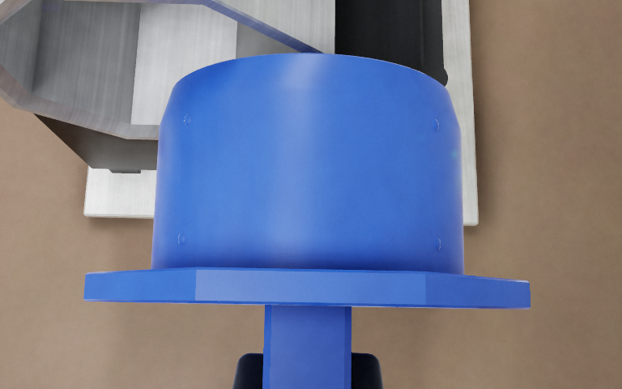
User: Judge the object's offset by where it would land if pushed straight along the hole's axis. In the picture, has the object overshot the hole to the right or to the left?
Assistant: It has overshot to the right.
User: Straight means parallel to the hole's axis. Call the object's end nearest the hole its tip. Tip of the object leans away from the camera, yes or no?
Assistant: No
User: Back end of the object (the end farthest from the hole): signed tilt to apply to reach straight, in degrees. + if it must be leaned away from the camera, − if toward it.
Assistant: -4°
